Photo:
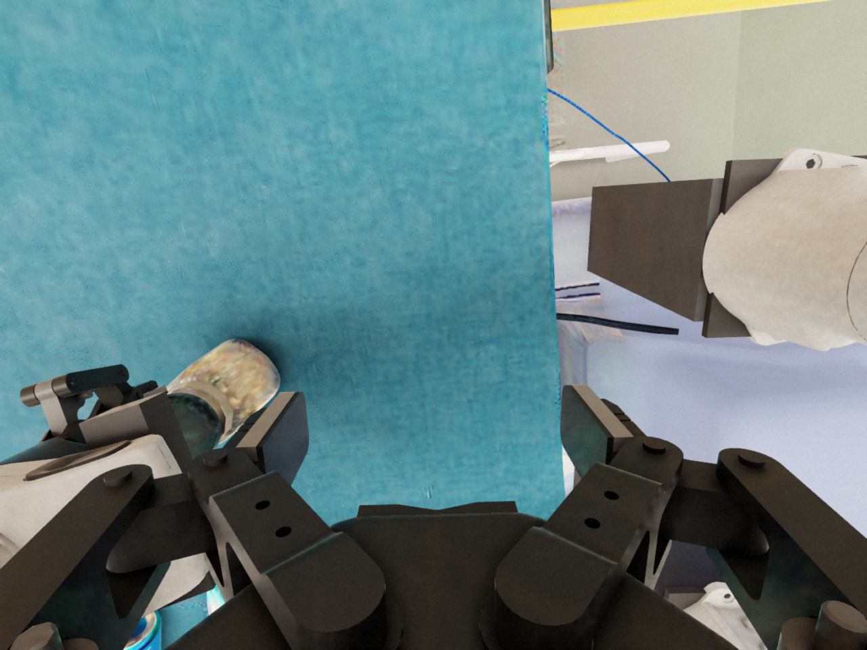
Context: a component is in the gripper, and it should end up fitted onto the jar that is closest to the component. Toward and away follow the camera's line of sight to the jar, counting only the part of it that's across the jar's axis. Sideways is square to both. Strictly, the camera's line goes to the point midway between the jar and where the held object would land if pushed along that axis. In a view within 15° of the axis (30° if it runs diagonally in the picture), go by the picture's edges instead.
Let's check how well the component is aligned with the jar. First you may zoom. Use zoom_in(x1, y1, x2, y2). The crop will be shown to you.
zoom_in(110, 350, 260, 500)
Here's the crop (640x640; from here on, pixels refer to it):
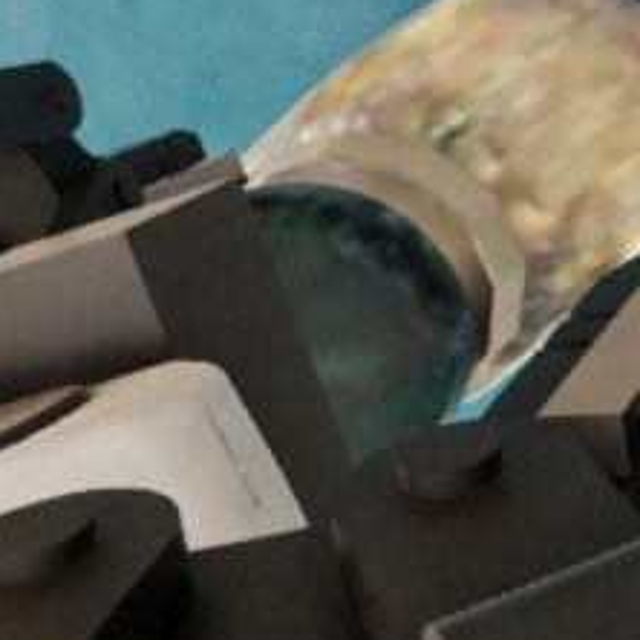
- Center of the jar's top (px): (349, 292)
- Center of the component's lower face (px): (290, 355)
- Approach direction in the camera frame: [0.00, -0.28, 0.96]
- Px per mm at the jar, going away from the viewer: 4.4
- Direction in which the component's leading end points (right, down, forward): [-0.14, -0.08, 0.99]
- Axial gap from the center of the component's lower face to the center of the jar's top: 24 mm
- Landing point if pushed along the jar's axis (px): (356, 294)

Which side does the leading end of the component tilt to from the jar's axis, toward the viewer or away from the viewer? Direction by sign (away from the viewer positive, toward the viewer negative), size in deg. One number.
14

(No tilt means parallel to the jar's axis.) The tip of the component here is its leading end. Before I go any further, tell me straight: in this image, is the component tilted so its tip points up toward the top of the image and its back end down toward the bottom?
No

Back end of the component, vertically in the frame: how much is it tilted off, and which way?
3°, up
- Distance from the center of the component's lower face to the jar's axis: 1 mm
